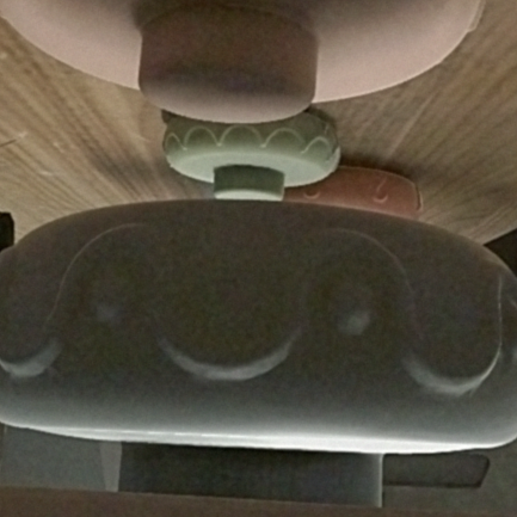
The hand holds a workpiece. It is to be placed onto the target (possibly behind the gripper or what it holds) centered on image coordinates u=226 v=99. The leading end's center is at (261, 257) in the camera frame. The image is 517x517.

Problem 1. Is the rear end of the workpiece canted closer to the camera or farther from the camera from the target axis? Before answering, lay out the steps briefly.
If it were straight, the workpiece would be seen about 84° from end-on
It's seen about 79° from end-on
Its rear end leans 84 - 79 = 5° closer to the camera, so its leading end points farther from the camera
So: closer
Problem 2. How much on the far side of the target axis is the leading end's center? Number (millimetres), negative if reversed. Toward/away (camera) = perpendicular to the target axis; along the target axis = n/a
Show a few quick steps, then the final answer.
Leading end at (261, 257), target at (226, 99)
Gap along the axis ≈ 21.2 mm
Pushed straight on, it lands at (271, 85)
Its miss has a component of 17.1 px closer to the camera
Scale that way ≈ 2.33 px/mm
Offset = 17.1 / 2.33 = 7.3 mm
So: -7.3
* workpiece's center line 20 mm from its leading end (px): (251, 470)
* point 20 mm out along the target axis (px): (212, 250)
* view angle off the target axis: 72°
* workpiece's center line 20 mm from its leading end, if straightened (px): (250, 468)
